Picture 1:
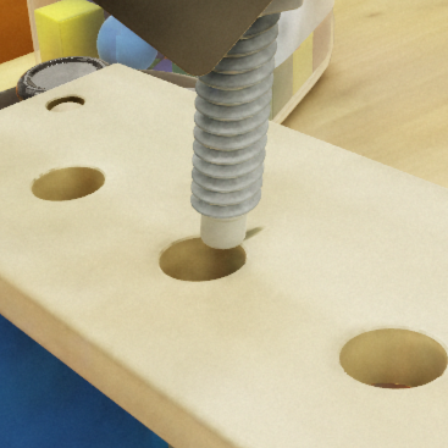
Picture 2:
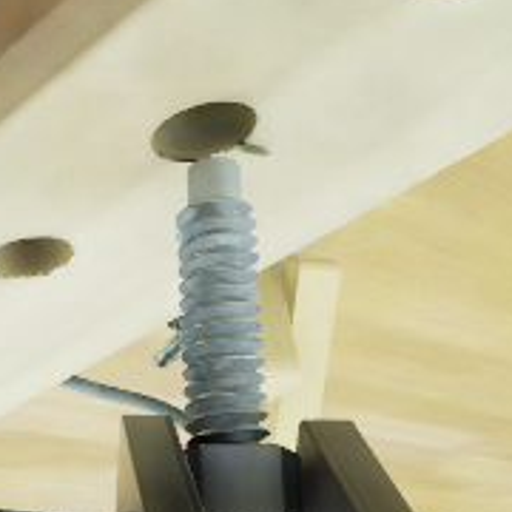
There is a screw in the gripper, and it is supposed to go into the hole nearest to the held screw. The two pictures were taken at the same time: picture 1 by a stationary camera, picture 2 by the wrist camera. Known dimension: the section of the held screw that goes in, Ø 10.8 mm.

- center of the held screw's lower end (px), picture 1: (222, 236)
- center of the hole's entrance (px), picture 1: (202, 257)
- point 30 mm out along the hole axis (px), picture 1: (193, 79)
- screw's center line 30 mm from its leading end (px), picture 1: (235, 64)
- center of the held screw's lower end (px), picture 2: (213, 166)
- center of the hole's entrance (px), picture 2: (205, 132)
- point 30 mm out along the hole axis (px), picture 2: (248, 332)
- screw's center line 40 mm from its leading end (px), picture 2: (228, 449)
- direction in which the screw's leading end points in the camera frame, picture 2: [-0.01, -0.97, 0.22]
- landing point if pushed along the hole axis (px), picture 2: (208, 144)
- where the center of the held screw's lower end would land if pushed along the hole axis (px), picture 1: (223, 255)
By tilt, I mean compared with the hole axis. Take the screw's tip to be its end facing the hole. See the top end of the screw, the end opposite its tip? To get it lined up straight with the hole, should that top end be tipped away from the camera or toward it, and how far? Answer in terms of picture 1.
Away from the camera, 8 degrees.
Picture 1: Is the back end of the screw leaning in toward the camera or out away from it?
toward
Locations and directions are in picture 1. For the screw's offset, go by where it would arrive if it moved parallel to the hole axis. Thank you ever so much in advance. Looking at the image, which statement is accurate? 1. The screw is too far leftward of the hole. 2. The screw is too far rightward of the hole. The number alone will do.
2
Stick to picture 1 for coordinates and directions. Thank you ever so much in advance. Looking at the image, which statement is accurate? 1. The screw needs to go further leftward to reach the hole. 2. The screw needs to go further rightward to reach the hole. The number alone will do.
1
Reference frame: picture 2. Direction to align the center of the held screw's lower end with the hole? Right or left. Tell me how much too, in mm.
0 mm
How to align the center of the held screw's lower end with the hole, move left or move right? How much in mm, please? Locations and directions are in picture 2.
0 mm
